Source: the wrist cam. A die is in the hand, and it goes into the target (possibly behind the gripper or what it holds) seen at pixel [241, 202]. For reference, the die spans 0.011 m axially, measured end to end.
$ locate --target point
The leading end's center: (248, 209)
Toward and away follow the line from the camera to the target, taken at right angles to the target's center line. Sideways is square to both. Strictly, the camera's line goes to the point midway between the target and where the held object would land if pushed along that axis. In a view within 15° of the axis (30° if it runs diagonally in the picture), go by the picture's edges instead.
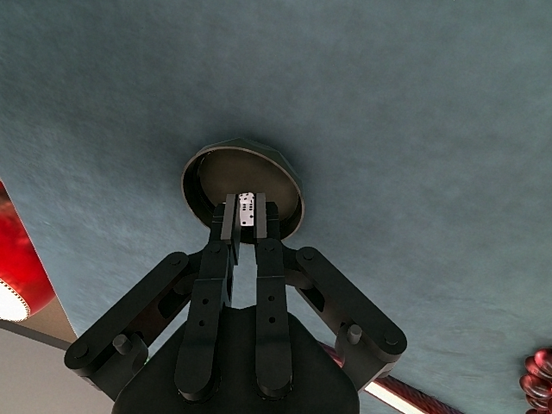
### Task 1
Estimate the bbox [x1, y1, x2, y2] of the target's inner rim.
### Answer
[183, 149, 301, 244]
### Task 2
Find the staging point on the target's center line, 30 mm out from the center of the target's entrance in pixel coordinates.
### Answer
(225, 236)
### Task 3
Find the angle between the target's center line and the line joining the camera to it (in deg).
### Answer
45°
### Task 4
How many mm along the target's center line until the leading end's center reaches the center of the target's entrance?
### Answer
5.1 mm
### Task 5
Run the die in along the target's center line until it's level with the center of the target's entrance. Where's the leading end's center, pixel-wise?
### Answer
(250, 204)
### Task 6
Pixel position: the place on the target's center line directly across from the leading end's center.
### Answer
(238, 207)
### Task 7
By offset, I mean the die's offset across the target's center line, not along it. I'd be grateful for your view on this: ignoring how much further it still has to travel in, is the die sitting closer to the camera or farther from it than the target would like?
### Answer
closer
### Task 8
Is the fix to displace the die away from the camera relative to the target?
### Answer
Yes
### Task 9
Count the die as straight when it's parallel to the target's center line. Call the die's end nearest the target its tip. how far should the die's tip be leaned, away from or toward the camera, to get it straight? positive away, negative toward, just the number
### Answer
-13°
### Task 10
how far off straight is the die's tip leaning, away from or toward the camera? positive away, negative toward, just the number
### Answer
+13°
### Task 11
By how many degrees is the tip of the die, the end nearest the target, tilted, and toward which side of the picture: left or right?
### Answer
11° to the left
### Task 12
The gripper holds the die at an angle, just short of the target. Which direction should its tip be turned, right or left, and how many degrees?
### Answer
Right, 11 degrees
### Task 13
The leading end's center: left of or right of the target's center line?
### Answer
Right
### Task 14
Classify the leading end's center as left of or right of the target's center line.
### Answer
Right
